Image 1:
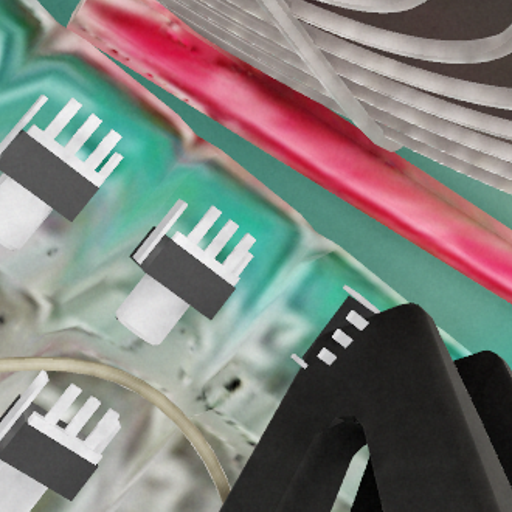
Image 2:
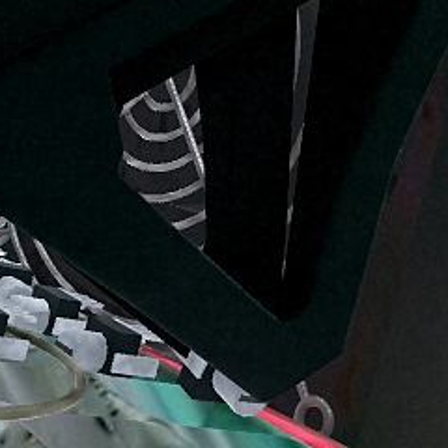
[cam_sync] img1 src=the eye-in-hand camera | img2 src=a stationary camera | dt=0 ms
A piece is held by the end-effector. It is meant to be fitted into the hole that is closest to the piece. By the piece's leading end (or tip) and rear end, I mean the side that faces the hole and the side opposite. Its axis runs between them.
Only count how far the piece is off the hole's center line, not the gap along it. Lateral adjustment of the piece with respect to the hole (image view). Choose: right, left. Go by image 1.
Left

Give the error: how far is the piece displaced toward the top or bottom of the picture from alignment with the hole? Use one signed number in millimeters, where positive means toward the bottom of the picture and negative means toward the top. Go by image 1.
-2.8 mm

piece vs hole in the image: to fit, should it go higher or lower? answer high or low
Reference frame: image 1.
low

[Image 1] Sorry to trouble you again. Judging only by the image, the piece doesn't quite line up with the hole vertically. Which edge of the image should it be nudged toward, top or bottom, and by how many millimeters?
Bottom, 2.8 mm

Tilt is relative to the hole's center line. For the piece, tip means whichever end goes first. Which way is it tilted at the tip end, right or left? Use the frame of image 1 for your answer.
left

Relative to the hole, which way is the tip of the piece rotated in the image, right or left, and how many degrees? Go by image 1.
Left, 10 degrees

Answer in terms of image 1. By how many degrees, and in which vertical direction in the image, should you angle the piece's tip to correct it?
10° down

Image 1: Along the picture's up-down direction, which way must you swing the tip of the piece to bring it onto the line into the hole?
Downward
